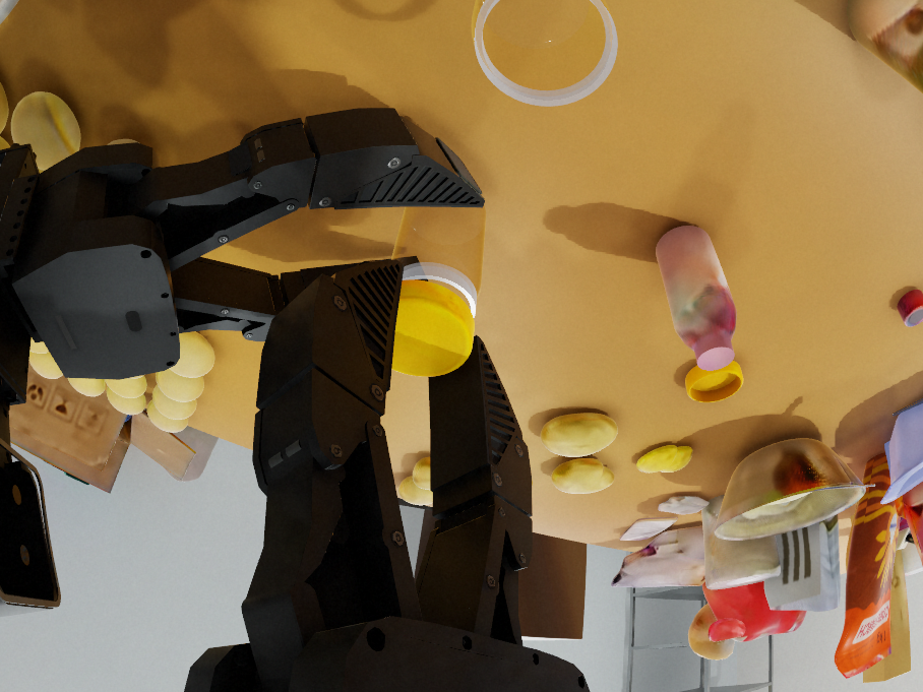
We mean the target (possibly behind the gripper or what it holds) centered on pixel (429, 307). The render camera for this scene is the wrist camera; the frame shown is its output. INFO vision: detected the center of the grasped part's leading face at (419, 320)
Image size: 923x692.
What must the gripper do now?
Swing the grasped part's back end 2° right and 7° farther from the camera, pivoting on its leading end. Shift the grasped part 3.1 mm right and 1.7 mm farther from the camera. Then guide it straight on.
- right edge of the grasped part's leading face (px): (473, 331)
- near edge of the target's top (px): (435, 276)
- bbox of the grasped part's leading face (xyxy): [366, 277, 474, 357]
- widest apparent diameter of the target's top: 92 px
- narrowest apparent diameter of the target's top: 59 px
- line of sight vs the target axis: 50°
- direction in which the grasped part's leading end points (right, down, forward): [0.16, -0.72, 0.68]
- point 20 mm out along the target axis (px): (423, 346)
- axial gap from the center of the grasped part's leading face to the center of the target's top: 9.1 mm
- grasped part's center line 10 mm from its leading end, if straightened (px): (416, 340)
